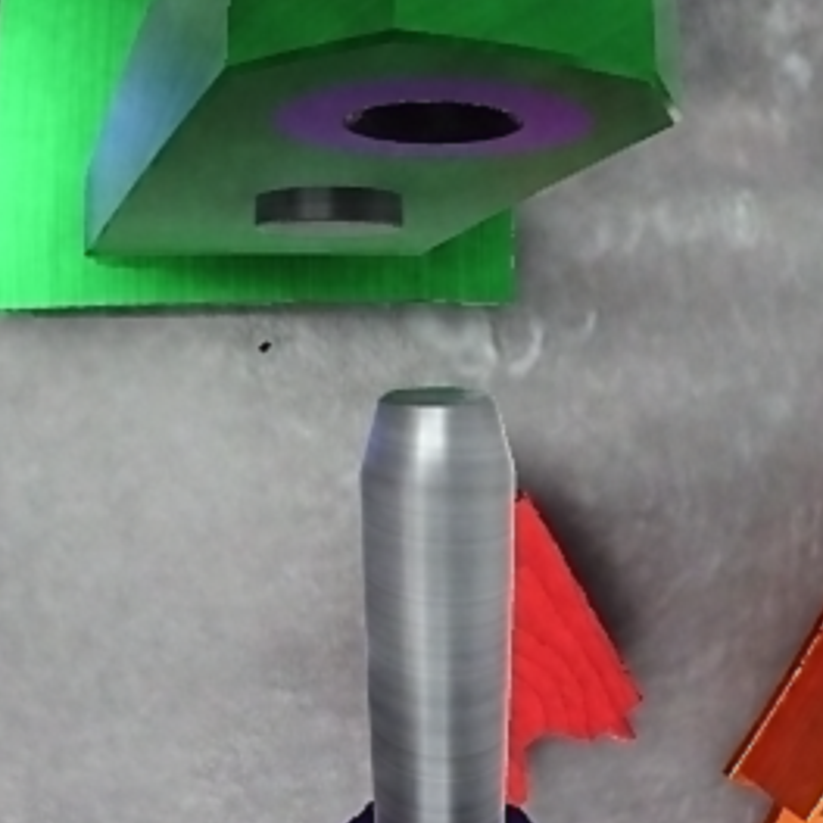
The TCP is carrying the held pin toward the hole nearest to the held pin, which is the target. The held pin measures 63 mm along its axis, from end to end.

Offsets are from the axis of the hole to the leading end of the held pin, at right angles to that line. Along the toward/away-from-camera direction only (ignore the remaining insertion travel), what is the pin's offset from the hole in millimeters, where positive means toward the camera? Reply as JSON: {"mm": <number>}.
{"mm": 4.6}

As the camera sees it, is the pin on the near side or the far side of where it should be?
the near side
